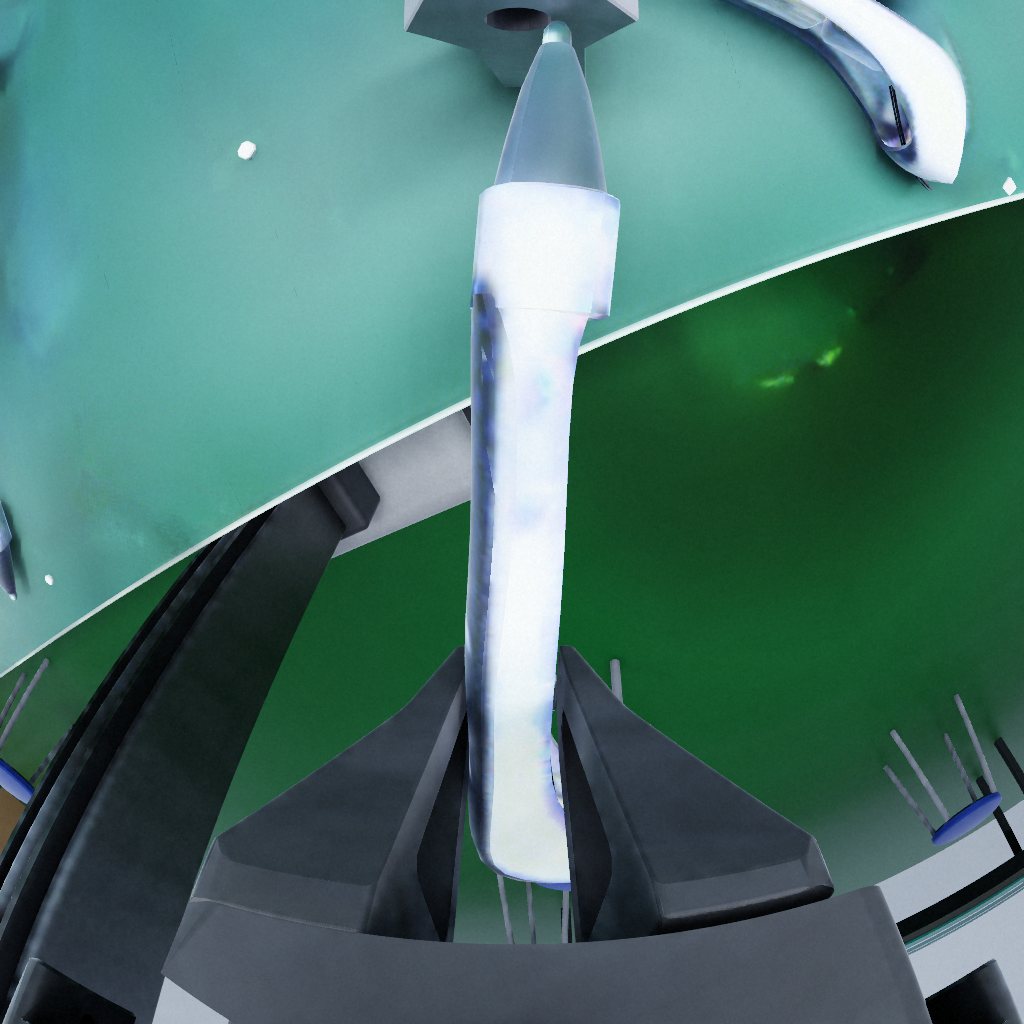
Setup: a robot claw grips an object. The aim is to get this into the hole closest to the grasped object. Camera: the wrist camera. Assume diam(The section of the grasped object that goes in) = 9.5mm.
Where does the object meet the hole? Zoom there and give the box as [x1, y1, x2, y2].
[370, 0, 660, 290]
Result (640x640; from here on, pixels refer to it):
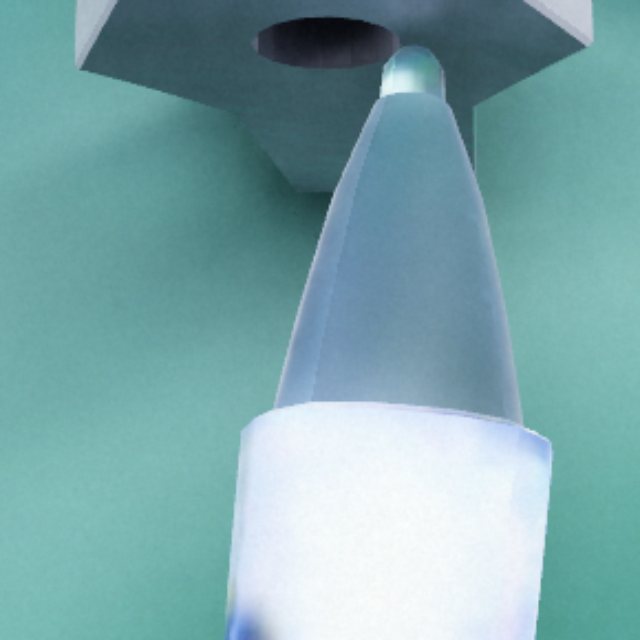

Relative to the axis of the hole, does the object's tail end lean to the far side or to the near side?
Near side

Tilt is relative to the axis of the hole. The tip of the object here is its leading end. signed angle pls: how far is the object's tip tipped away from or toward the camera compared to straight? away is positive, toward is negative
+9.7°

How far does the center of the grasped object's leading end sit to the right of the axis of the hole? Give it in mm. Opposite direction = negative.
6.5

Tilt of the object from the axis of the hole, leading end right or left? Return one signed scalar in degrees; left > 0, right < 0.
-0.6

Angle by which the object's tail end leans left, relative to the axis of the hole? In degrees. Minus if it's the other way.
0.6

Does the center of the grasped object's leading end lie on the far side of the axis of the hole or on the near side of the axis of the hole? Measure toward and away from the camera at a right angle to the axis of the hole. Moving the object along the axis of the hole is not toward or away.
Near side

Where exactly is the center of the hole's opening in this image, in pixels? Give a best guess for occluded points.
[326, 44]

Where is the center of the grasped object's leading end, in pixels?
[413, 53]

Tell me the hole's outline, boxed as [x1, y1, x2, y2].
[253, 17, 399, 68]

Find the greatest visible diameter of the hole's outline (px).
147 px

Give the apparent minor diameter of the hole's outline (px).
51 px

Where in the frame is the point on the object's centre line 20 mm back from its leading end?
[412, 274]

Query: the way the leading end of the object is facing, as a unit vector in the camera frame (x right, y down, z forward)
[0.02, -0.94, -0.34]

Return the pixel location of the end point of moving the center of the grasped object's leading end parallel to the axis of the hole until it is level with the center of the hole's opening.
[413, 25]
